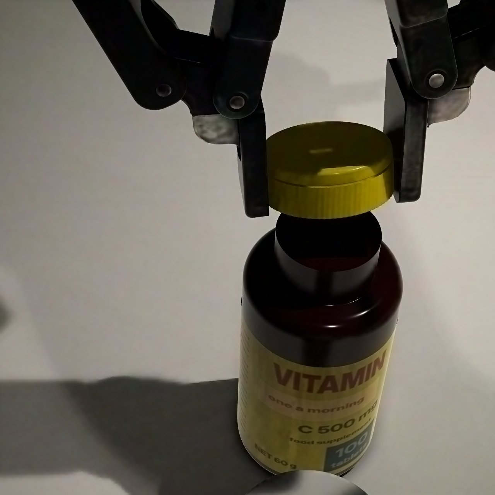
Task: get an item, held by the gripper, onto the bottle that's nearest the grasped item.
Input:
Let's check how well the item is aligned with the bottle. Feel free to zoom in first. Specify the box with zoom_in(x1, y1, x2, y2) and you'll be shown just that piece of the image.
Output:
zoom_in(210, 130, 430, 350)
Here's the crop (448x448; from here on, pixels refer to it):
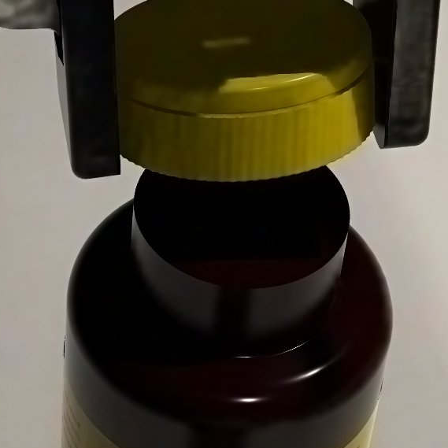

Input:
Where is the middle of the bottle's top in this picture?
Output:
(241, 207)

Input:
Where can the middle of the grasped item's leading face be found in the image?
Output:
(239, 120)

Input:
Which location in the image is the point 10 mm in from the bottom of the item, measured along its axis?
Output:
(236, 58)

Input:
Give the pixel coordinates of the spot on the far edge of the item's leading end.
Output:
(252, 65)

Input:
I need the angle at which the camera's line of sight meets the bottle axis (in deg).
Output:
44 degrees

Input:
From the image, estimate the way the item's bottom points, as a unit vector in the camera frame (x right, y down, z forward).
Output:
[0.08, 0.88, 0.48]

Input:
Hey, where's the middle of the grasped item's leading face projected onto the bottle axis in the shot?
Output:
(247, 164)

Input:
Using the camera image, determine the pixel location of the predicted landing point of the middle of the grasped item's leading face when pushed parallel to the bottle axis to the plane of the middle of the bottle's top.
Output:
(234, 163)

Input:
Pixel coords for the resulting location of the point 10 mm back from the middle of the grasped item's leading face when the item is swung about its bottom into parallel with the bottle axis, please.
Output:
(244, 71)

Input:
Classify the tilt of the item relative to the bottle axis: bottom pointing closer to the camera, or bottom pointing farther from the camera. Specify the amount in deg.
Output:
Closer, 18 degrees

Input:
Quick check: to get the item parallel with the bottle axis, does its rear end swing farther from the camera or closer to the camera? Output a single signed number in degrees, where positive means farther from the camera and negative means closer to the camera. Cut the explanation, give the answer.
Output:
-18

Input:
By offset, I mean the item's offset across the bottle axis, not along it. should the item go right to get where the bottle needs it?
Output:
yes

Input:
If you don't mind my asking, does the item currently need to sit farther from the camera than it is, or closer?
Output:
closer
